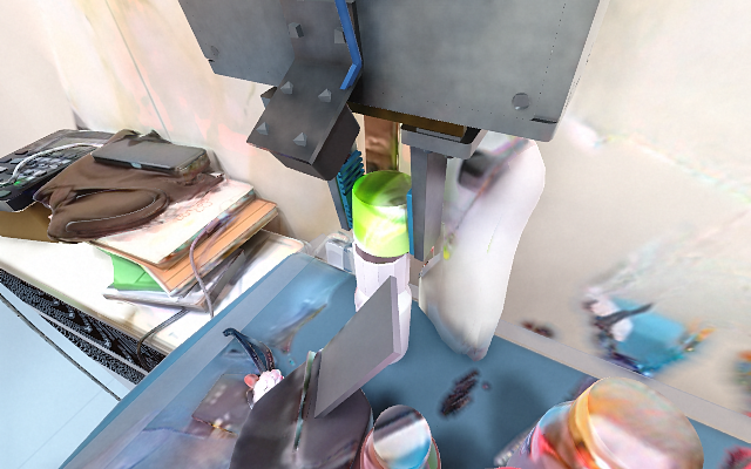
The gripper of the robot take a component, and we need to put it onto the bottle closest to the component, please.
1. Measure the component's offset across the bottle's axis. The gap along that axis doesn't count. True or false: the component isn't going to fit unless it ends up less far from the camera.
True

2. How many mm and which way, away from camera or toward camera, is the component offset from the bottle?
7 mm away from the camera.

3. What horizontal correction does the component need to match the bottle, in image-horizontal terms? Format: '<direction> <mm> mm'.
left 4 mm

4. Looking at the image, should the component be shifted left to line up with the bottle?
Yes

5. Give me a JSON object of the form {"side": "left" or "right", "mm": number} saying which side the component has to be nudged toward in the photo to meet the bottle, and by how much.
{"side": "left", "mm": 4}
